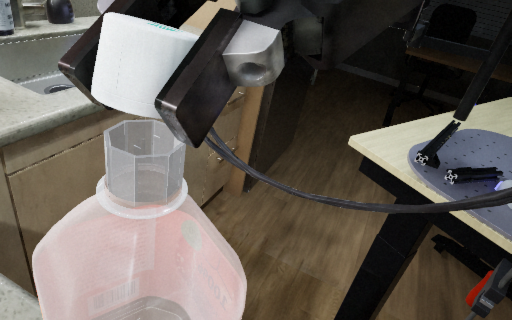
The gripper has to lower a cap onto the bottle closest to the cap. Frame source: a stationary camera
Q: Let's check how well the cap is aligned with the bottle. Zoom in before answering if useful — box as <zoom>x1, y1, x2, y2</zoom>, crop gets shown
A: <zoom>30, 0, 230, 200</zoom>
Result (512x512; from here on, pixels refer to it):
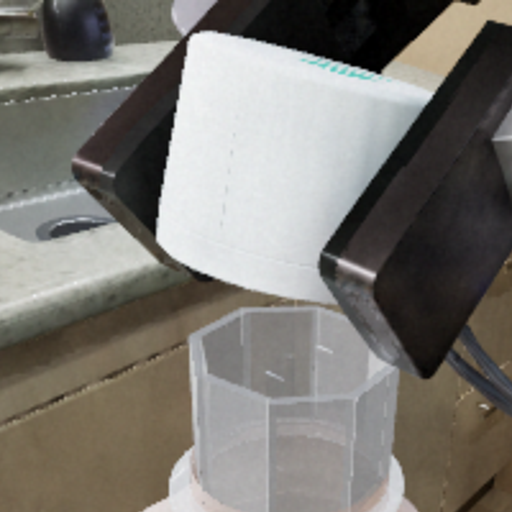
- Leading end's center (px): (299, 261)
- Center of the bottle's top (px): (295, 350)
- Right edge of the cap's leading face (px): (428, 286)
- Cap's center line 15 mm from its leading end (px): (319, 141)
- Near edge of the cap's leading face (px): (302, 302)
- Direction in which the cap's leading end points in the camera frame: [-0.27, 0.90, 0.35]
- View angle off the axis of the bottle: 60°
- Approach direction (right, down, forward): [-0.19, 0.83, 0.52]

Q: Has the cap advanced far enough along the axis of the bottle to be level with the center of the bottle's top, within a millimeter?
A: No
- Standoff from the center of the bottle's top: 13 mm
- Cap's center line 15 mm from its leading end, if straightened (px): (302, 142)
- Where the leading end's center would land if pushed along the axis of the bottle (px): (297, 350)
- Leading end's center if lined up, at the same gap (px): (297, 261)

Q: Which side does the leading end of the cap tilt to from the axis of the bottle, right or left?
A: Left

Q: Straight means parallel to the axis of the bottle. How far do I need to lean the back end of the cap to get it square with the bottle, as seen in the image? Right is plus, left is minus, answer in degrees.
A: -7°

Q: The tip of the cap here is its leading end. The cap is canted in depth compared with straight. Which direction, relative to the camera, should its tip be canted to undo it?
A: Away from the camera

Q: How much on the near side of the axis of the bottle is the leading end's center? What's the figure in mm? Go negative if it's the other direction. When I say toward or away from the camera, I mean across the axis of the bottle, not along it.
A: 0
